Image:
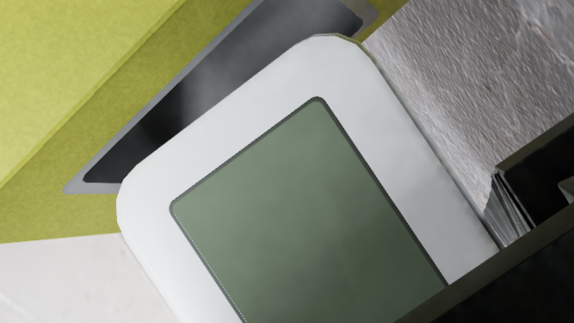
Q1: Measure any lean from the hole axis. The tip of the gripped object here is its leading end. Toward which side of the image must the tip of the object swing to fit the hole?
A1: Left

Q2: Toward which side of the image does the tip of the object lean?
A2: Right

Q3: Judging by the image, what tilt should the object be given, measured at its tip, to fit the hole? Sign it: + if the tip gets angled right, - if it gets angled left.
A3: -2°

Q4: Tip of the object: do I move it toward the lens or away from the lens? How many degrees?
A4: Away from the lens, 4°

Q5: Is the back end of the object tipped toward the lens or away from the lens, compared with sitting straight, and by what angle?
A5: Away from the lens, 4°

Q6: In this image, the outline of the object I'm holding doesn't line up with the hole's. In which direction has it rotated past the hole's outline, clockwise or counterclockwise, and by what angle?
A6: Clockwise, 7°.

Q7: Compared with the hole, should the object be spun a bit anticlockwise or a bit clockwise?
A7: anticlockwise
